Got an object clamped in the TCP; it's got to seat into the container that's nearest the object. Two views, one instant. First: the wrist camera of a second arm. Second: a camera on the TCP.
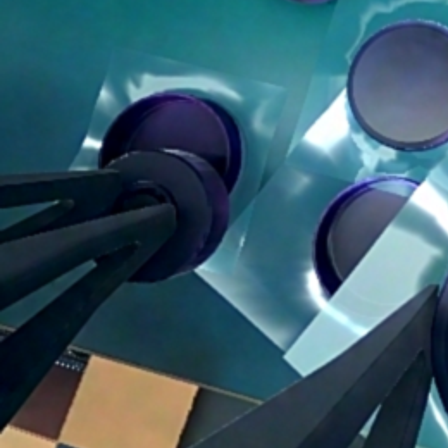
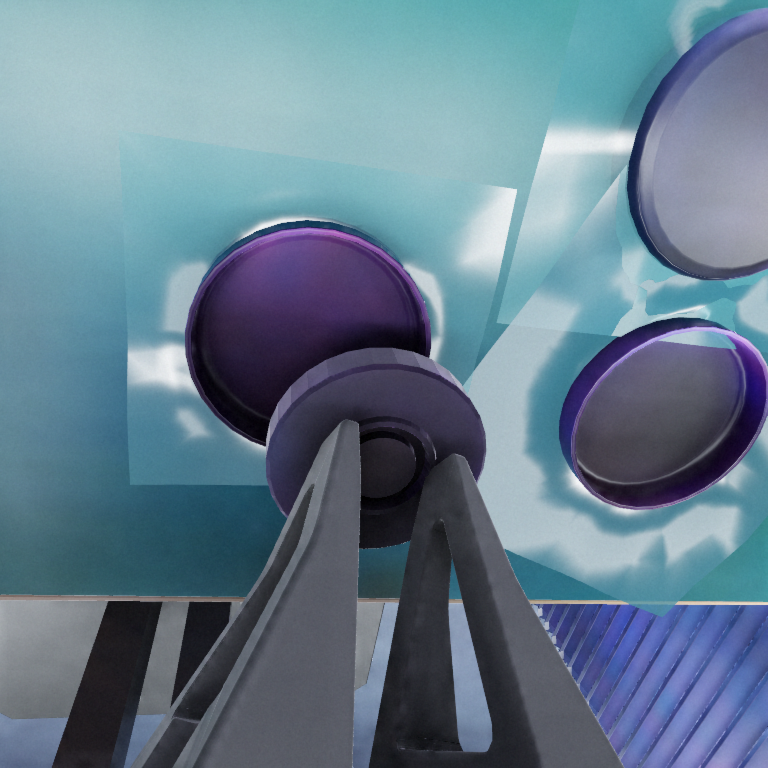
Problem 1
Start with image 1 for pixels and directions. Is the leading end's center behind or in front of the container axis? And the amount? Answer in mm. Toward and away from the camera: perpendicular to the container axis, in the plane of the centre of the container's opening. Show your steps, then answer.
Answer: Image 1: leading end at (171, 212), container at (163, 157)
Image 2: leading end at (372, 439), container at (312, 351)
Let g be the gap along the axis, d the offset away from image 1's camera, and s the offset downward in image 1
s ≈ 24.9 mm
In image 1 it looks -4.9 mm out along the axis: 0.7 g + 0.71 d - 0.05 s = -4.9
In image 2 it looks 13.2 mm across the axis (right is positive): -1.0 d + 0.06 s = 13.2
Solving: g = 6.7 mm, d = -11.7 mm
Final answer: In front, 11.7 mm
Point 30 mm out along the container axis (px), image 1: (89, 153)
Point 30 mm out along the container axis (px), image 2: (318, 408)
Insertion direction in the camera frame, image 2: [-0.15, -0.44, 0.88]
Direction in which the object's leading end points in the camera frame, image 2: [-0.16, -0.46, 0.88]
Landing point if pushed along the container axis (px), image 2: (369, 427)
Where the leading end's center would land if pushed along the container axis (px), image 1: (185, 211)
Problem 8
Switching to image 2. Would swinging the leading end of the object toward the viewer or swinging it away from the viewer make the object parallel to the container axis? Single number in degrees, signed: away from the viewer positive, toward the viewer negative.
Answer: 1
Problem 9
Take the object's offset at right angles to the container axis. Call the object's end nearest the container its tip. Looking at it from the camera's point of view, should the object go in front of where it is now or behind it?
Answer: front
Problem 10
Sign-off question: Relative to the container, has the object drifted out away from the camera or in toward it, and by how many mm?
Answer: Out away from the camera, 25.3 mm
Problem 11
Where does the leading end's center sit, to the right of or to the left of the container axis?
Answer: Right
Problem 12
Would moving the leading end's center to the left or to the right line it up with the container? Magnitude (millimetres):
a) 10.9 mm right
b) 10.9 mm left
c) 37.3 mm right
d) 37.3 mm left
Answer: b
